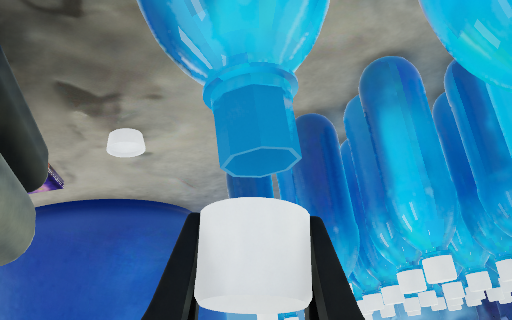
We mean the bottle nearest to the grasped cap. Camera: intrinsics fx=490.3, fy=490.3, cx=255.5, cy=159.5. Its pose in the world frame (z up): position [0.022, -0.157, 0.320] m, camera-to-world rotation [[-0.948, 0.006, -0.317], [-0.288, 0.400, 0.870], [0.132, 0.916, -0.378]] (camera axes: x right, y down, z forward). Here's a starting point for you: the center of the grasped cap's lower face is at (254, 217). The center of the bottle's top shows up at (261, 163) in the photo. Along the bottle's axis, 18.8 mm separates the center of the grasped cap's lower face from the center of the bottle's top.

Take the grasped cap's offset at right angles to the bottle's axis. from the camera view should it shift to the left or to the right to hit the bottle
to the right
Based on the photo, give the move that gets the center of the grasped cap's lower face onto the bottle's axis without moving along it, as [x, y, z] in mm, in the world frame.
[-6.3, 5.2, 0.0]
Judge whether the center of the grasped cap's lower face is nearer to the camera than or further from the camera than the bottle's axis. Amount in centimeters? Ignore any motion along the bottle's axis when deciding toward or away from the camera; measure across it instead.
0.7 cm nearer
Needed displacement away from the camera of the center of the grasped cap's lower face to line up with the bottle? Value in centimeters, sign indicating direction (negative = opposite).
+0.7
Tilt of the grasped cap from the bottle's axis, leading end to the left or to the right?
right
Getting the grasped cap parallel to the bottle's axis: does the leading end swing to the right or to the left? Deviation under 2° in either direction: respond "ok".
left
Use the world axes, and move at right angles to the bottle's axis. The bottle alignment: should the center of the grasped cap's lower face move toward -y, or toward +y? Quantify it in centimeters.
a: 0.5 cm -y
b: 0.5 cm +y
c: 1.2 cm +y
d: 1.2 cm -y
b
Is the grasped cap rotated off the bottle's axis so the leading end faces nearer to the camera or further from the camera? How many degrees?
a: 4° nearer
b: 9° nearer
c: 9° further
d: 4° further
d
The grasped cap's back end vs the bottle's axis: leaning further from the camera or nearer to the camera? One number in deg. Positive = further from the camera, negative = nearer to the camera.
-4
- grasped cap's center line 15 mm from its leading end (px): (253, 270)
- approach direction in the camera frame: [-0.13, -0.92, 0.38]
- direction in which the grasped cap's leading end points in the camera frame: [0.02, -0.90, 0.44]
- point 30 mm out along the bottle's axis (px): (275, 259)
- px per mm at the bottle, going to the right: 3.2
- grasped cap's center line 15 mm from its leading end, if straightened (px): (262, 271)
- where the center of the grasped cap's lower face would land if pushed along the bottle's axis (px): (246, 156)
